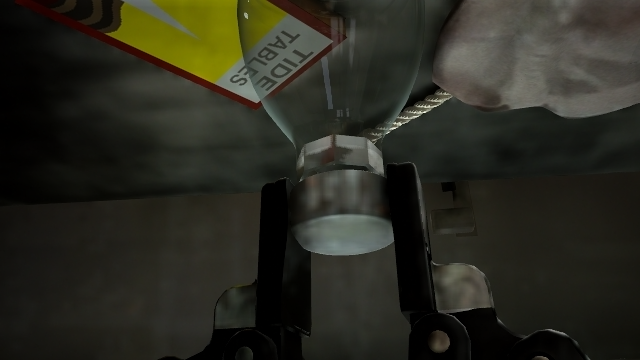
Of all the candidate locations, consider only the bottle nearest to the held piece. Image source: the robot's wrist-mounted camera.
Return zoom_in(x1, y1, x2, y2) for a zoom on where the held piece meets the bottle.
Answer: zoom_in(250, 100, 430, 280)
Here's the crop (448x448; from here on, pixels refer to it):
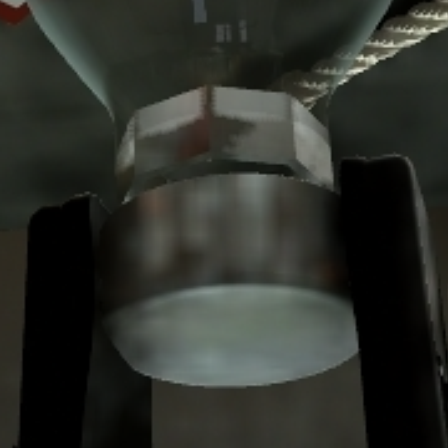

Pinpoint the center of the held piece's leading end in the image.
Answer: x=232, y=240

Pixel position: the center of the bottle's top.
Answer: x=224, y=204

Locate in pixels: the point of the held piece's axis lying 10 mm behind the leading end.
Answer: x=236, y=324

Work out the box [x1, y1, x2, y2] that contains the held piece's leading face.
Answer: [97, 171, 368, 297]

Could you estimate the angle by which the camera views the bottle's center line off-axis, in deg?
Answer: 63°

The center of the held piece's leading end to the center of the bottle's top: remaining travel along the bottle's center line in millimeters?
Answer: 6 mm

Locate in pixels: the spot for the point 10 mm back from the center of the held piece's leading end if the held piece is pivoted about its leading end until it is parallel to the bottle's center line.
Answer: x=236, y=325

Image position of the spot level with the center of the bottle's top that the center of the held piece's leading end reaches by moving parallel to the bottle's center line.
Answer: x=230, y=193

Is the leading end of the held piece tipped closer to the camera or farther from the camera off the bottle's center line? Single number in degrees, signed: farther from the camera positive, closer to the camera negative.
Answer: 2

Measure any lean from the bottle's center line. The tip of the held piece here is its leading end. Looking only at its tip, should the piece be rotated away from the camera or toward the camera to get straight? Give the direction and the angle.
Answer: Toward the camera, 2°

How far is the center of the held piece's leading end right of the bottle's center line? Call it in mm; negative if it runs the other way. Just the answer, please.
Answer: 1

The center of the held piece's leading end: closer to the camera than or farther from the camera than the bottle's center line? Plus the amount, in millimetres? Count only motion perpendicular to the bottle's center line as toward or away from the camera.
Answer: Closer, 3 mm

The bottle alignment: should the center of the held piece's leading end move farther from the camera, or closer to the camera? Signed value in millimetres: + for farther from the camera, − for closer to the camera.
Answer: 3

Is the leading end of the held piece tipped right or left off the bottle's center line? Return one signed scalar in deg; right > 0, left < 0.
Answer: 0

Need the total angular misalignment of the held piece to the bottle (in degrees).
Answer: 2°
